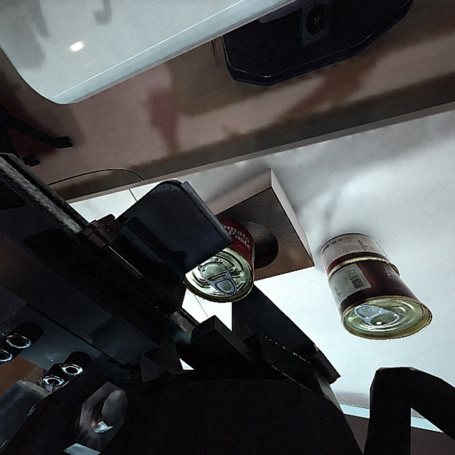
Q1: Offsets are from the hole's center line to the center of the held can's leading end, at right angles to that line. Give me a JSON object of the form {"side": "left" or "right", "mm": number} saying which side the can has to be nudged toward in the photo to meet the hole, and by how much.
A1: {"side": "right", "mm": 19}
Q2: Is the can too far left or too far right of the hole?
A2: left
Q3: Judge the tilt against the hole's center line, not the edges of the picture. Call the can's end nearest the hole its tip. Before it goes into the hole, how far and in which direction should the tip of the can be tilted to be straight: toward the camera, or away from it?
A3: 6° toward the camera
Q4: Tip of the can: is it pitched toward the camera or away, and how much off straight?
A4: Away, 6°
